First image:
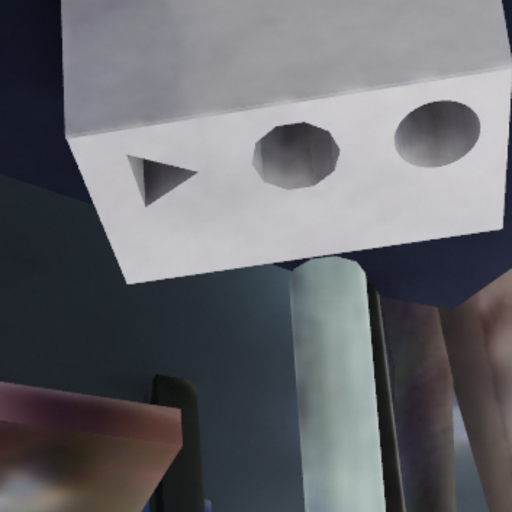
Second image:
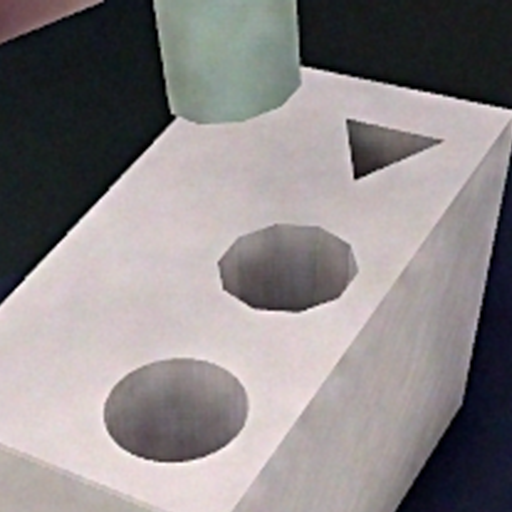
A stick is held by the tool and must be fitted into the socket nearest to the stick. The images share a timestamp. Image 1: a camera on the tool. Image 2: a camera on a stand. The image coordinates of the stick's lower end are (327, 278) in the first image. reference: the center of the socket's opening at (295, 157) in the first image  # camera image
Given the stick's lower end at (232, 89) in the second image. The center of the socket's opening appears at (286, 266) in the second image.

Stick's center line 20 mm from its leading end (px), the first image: (335, 388)
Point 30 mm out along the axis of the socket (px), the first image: (311, 306)
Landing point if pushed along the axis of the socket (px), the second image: (235, 271)
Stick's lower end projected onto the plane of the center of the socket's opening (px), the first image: (316, 174)

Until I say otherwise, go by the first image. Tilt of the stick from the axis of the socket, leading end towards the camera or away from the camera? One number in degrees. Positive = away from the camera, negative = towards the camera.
-7

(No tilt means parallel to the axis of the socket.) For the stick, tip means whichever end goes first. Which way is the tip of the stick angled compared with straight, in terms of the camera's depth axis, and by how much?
Toward the camera, 7°

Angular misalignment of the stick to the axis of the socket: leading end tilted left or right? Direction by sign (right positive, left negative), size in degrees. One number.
1

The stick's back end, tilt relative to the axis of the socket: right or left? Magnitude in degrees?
1° left

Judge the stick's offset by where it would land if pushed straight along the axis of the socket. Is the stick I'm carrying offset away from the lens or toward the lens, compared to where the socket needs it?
It's offset away from the lens.

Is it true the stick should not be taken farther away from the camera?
Yes
